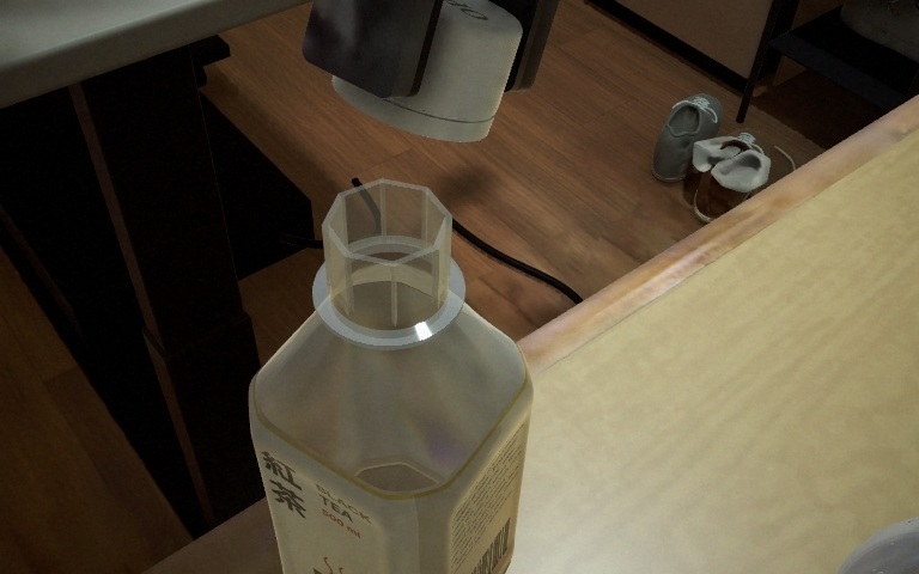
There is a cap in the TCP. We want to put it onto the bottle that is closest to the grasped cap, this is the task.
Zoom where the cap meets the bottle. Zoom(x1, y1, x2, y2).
zoom(190, 0, 600, 410)
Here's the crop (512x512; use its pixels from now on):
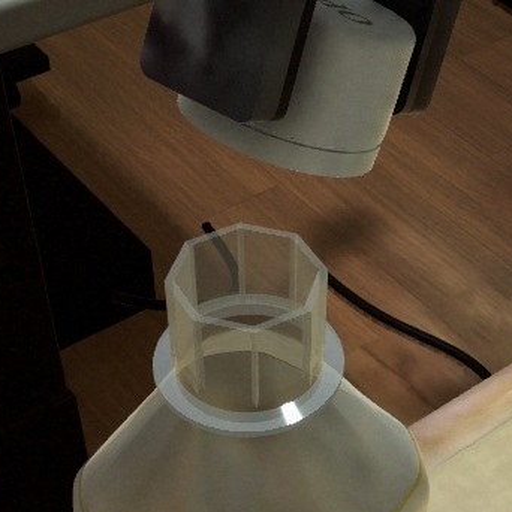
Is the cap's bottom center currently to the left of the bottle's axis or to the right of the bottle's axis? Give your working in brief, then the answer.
Bottom at [276, 132], bottle at [247, 274]
Gap along the axis ≈ 21.0 mm
Pushed straight on, it lands at [276, 237]
Its miss has a component of 30.0 px to the right
Scale that way ≈ 6.21 px/mm
Offset = 30.0 / 6.21 = 4.8 mm
Answer: right
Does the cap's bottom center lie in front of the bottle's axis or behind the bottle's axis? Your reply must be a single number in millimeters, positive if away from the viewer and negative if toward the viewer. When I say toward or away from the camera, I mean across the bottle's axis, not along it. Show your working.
Bottom at [276, 132], bottle at [247, 274]
Gap along the axis ≈ 21.0 mm
Pushed straight on, it lands at [276, 237]
Its miss has a component of 36.9 px away from the viewer
Scale that way ≈ 4.12 px/mm
Offset = 36.9 / 4.12 = 9.0 mm
Answer: 9.0
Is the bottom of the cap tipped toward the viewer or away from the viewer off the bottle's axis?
toward
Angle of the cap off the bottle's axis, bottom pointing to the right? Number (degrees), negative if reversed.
-18
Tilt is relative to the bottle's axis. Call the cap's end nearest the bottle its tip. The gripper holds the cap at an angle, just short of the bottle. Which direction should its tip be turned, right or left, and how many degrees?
Right, 18 degrees
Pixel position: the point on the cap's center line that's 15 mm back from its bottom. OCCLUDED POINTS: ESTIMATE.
[307, 37]
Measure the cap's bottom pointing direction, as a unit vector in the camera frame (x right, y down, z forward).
[-0.33, 0.83, 0.46]
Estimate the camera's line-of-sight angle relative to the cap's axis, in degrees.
72
